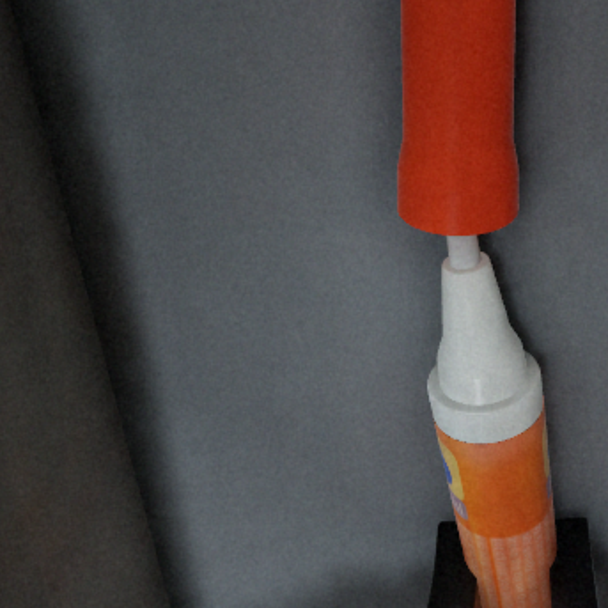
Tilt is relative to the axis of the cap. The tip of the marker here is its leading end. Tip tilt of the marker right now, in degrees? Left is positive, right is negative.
+8.2°
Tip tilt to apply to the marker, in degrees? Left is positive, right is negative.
-8.2°
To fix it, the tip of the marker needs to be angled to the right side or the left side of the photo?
It needs to be angled to the right side.
